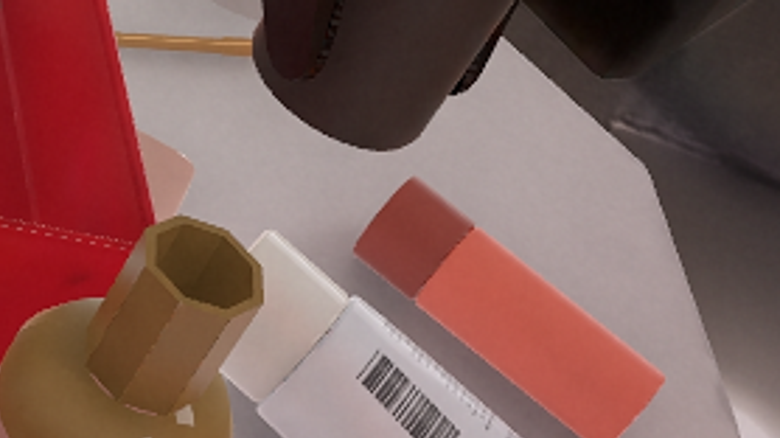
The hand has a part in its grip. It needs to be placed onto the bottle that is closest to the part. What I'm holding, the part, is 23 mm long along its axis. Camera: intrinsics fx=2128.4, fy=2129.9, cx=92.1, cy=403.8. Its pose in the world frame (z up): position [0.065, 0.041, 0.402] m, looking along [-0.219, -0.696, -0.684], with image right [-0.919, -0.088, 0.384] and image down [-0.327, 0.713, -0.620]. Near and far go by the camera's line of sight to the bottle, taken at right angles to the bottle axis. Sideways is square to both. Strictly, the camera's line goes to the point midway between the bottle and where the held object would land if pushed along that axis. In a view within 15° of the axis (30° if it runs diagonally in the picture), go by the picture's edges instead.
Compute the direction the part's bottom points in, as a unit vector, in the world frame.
[0.03, 0.05, -1.00]
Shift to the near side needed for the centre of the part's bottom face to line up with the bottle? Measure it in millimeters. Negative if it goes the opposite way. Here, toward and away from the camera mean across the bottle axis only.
-6.8
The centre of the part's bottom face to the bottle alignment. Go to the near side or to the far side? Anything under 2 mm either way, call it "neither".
far side
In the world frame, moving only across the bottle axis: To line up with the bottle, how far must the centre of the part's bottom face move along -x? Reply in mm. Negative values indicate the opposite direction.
0.6
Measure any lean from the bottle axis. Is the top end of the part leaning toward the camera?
No
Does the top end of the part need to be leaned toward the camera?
Yes
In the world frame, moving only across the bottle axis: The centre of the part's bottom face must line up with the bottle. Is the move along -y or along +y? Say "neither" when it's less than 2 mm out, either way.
-y
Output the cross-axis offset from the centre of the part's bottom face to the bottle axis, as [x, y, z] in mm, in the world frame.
[-0.6, -6.9, 0.0]
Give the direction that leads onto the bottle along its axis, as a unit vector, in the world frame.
[0.00, 0.00, -1.00]
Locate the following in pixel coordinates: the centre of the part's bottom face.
(334, 87)
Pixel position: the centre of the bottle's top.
(205, 265)
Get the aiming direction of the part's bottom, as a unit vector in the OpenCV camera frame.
[-0.41, 0.64, 0.65]
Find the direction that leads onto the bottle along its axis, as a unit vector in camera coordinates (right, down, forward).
[-0.38, 0.62, 0.68]
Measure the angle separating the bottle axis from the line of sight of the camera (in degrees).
51.6
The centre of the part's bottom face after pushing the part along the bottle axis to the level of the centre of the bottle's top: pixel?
(197, 301)
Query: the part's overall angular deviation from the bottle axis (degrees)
3.0
